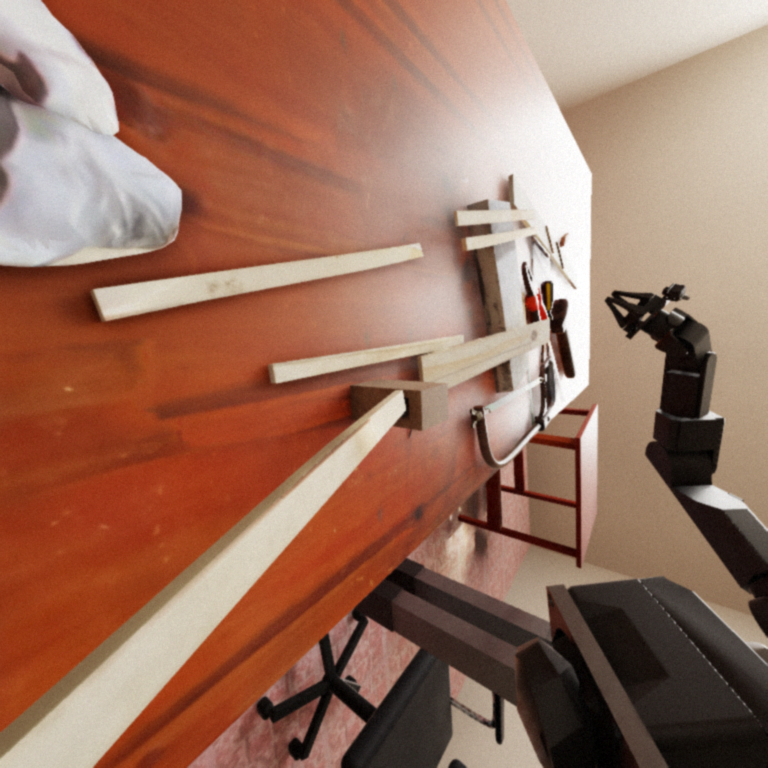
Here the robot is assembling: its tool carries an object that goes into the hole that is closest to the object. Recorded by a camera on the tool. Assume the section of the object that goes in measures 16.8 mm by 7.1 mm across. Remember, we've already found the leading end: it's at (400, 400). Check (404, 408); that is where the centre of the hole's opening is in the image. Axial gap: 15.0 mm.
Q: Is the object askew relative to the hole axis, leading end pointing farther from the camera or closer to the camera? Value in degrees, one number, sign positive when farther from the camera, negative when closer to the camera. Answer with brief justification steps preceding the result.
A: Leading end at (400, 400)
50 mm back along its center line: (374, 425)
If it were straight, that would be at (354, 413)
The difference has a component of 12.6 px closer to the camera
At about 1.13 px/mm, that's 12.6 / 1.13 = 11.2 mm
Its back end leans asin(11.2 / 50) = 13° that way, so its leading end points farther from the camera
Final answer: 13

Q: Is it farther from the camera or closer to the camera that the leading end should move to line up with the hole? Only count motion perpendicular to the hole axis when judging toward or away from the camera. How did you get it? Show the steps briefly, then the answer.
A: Leading end at (400, 400), hole at (404, 408)
Gap along the axis ≈ 15.0 mm
Pushed straight in, it lands at (412, 396)
Its miss has a component of 10.6 px closer to the camera
Scale that way ≈ 1.01 px/mm
Offset = 10.6 / 1.01 = 10.5 mm
Final answer: farther

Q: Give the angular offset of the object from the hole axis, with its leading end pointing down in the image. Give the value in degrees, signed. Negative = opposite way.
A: -13
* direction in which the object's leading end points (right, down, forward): [0.37, -0.28, 0.89]
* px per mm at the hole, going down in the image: 1.2
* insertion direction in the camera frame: [0.63, -0.14, 0.77]
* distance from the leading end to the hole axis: 12.6 mm
